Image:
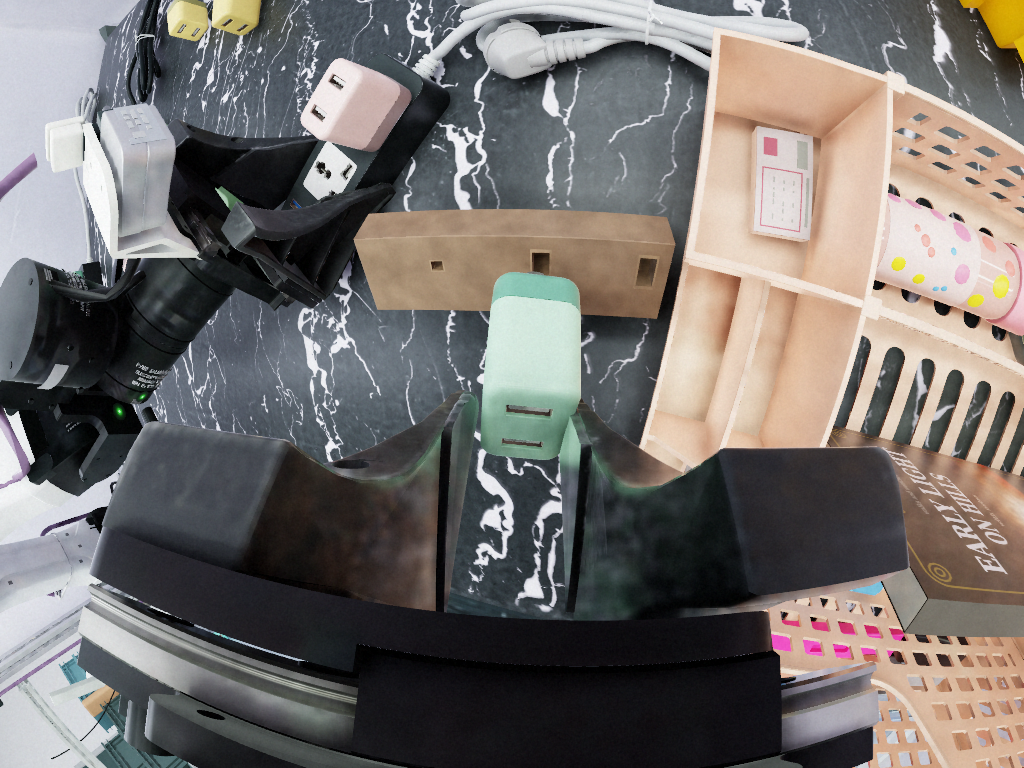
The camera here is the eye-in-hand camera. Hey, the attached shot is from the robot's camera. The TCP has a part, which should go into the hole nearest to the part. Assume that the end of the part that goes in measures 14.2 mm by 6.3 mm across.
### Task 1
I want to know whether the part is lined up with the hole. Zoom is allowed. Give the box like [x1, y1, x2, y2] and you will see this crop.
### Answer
[420, 150, 700, 430]
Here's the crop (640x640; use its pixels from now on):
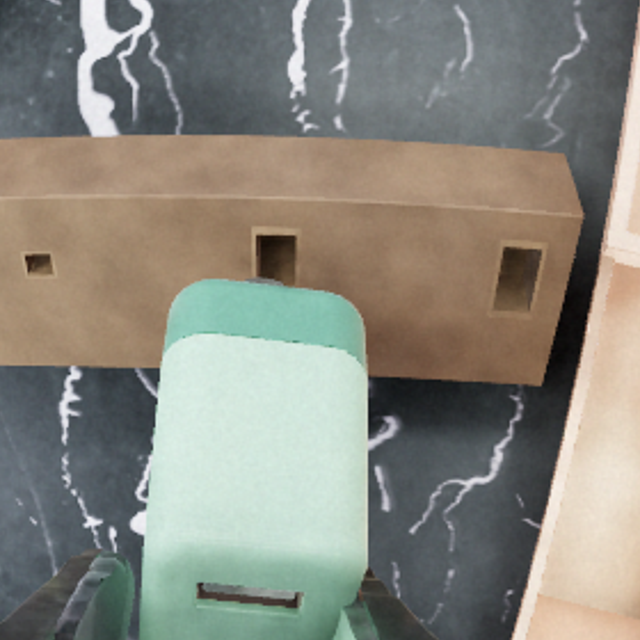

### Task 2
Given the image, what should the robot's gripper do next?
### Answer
Twist the part 7.6 degrees anticlockwise, as seen from its rear end. Shift the part 2.3 mm to the right and 8.4 mm away from the viewer. Then push it straight in.

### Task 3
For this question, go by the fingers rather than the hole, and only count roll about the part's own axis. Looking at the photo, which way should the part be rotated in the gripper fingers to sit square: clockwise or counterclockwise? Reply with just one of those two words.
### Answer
counterclockwise

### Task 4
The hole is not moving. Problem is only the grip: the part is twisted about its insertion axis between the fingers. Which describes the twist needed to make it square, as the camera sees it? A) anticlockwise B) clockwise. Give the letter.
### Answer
A

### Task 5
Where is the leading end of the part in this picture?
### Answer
[259, 310]

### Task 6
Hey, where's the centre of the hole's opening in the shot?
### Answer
[276, 267]

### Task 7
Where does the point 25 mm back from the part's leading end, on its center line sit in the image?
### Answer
[253, 424]

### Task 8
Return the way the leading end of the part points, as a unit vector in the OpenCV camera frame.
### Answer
[0.07, -0.80, 0.59]

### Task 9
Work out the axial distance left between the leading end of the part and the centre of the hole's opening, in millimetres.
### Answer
22.2

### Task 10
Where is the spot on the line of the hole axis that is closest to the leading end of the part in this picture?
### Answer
[269, 349]

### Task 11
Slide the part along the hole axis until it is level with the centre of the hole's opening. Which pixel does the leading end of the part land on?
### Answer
[266, 230]

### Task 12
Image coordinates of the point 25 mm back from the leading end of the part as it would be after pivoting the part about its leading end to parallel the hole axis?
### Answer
[248, 423]
